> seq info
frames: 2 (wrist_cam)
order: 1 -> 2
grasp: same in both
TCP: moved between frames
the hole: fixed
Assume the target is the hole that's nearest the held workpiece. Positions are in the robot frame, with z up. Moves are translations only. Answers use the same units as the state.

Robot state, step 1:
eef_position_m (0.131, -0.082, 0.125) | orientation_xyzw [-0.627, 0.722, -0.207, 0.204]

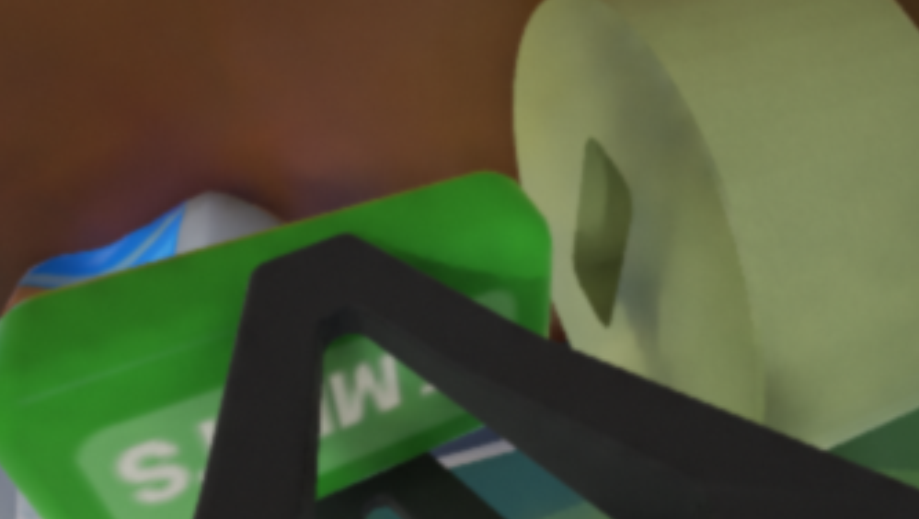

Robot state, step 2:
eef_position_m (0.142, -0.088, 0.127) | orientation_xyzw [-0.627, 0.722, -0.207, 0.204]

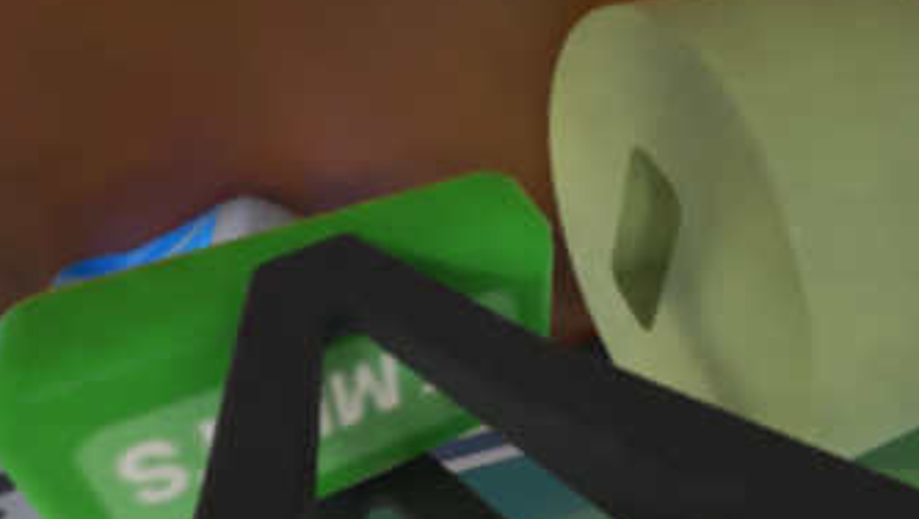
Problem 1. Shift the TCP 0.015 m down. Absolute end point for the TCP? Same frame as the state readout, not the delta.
(0.142, -0.088, 0.112)
